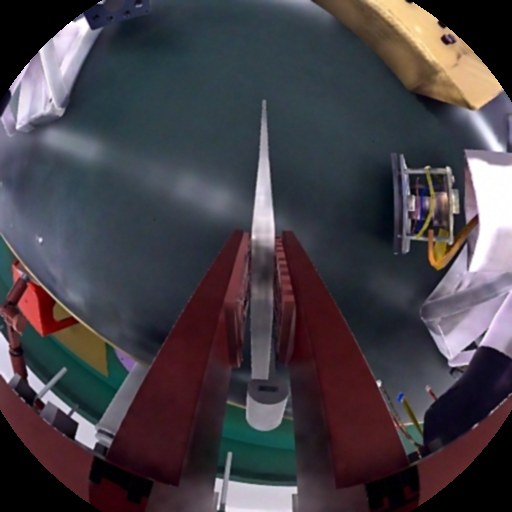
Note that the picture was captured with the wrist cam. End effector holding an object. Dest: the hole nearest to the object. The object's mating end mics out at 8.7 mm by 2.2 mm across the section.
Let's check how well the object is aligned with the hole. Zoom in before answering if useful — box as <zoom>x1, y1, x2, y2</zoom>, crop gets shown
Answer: <zoom>200, 320, 300, 420</zoom>
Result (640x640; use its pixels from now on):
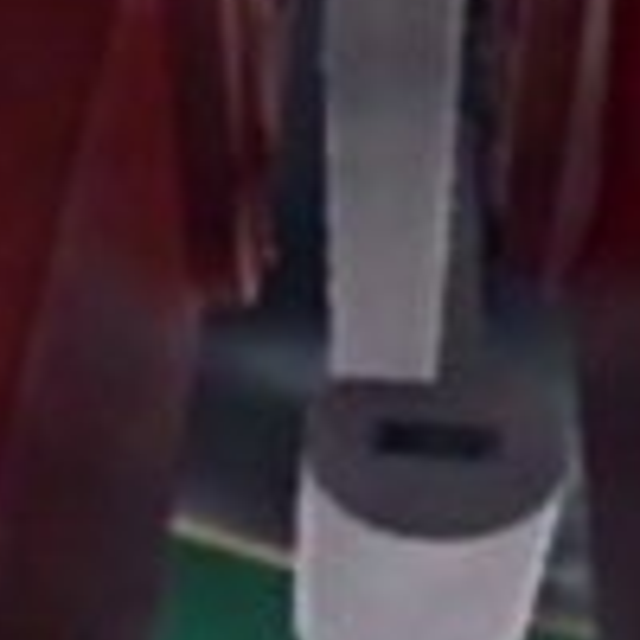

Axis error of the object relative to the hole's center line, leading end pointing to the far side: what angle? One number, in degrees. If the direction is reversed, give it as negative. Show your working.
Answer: If it were straight, the object would be seen about 42° from end-on
It's seen about 40° from end-on
Its tail end leans 42 - 40 = 2° to the near side, so its leading end points to the far side
Final answer: 2

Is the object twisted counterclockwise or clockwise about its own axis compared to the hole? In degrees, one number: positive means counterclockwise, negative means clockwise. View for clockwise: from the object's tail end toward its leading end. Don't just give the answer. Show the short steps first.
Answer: Across its leading end, its midline runs from [332, 366] to [435, 371]
Matched to the hole, that would run from [332, 365] to [435, 372]
So it's rolled about 1° counterclockwise
Final answer: 1

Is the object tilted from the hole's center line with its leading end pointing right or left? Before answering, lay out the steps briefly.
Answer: Leading end at [383, 369]
30 mm back along its center line: [394, 95]
If it were straight, that would be at [408, 88]
The difference has a component of 12.3 px left
At about 14.38 px/mm, that's 12.3 / 14.38 = 0.9 mm
Its tail end leans asin(0.9 / 30) = 2° that way, so its leading end points right
Final answer: Right

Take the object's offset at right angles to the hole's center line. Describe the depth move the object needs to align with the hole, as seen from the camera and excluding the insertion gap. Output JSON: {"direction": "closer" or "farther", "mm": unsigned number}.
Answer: {"direction": "farther", "mm": 2.9}

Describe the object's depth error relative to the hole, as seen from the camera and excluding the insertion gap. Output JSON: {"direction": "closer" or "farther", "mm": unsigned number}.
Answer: {"direction": "closer", "mm": 2.9}
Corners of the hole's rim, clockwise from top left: [380, 420], [495, 428], [494, 459], [377, 451]
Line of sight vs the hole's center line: 39 degrees
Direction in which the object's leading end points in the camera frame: [-0.02, 0.96, 0.28]
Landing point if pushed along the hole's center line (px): [375, 458]
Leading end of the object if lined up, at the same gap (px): [449, 350]
